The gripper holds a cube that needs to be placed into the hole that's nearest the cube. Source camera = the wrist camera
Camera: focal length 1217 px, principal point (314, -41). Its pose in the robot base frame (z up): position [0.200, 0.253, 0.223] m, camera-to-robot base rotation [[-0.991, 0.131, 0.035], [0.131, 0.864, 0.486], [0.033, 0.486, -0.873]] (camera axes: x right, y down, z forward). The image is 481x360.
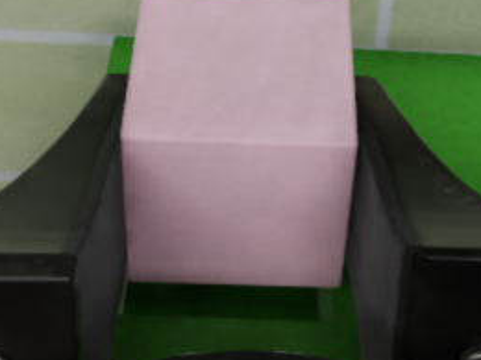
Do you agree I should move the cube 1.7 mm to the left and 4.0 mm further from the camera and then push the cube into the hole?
Not yet. That move goes the wrong way. Swing the cube's rear end 9° further from the camera, pivoting on its leading end. Shift the cube 1.7 mm to the left and 4.0 mm nearer to the camera. Then slide it straight in.
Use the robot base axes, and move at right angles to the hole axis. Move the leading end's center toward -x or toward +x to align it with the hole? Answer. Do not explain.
+x
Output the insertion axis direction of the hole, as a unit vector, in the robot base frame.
[0.21, 0.98, 0.00]
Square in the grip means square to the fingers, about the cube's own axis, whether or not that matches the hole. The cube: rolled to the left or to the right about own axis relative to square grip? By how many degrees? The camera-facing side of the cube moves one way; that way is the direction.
1° left
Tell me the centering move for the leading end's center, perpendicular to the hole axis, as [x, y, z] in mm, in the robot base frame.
[1.7, -0.4, 4.0]
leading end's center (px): (238, 205)
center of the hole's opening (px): (226, 241)
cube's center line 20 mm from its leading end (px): (240, 125)
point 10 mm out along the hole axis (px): (228, 197)
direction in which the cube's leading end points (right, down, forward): [-0.06, 0.79, 0.61]
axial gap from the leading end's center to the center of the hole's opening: 4.9 mm
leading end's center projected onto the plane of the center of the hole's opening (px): (236, 226)
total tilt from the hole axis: 9°
